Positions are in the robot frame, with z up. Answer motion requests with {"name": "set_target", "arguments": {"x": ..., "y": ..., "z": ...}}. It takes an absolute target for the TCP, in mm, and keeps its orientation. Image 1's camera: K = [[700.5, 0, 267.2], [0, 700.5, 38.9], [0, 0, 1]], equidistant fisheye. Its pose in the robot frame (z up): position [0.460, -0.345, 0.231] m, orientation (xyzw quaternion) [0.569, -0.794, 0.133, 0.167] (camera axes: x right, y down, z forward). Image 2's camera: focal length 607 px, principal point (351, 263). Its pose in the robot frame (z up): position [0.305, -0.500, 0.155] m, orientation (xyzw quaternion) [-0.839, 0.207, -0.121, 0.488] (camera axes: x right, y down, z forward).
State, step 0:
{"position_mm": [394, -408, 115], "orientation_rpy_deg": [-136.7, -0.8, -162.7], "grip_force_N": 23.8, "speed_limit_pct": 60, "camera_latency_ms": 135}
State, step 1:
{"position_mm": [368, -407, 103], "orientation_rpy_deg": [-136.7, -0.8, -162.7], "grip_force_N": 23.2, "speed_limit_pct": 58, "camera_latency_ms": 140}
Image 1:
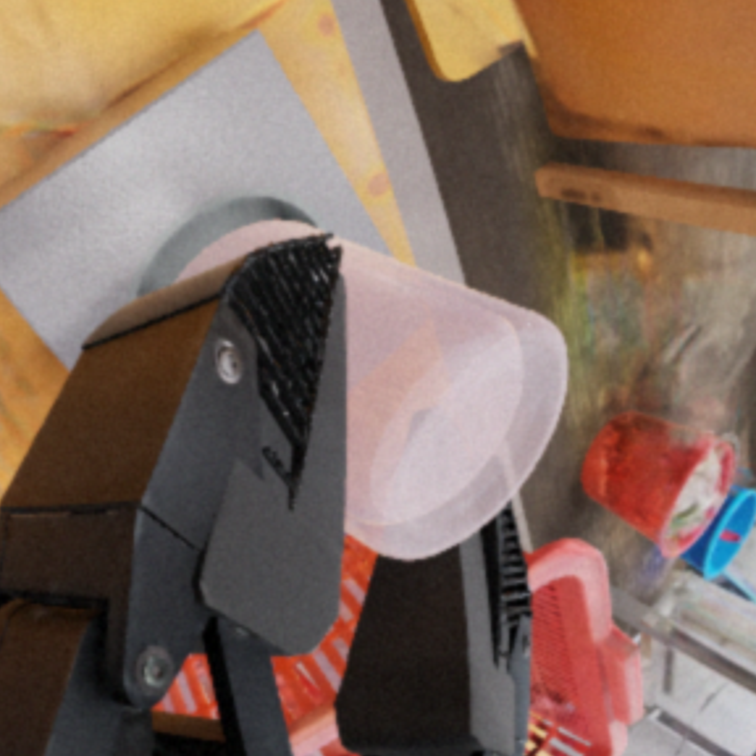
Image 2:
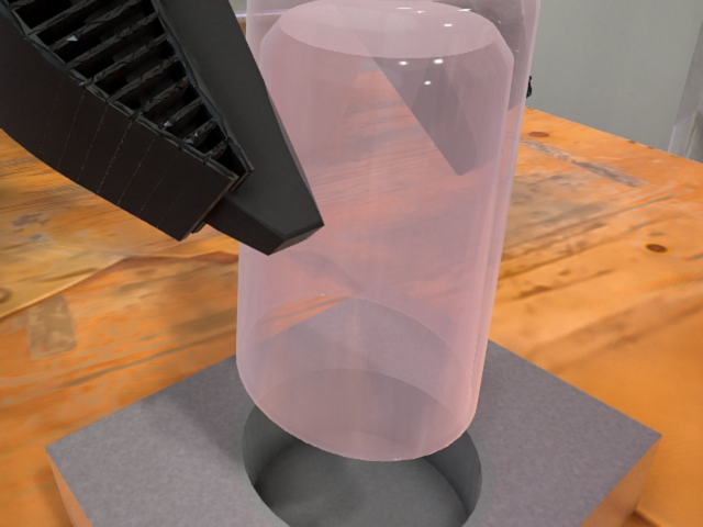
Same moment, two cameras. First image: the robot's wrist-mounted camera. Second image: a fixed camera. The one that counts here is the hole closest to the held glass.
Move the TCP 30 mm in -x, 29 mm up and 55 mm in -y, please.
{"name": "set_target", "arguments": {"x": 338, "y": -462, "z": 132}}
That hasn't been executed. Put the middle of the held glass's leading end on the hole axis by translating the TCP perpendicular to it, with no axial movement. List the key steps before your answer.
Now at [368, -407, 103]
Move by [-1, -4, 0]
x: 368 - 1 = 367
y: -407 - 4 = -411
z: 103 + 0 = 103
So: {"name": "set_target", "arguments": {"x": 367, "y": -411, "z": 103}}
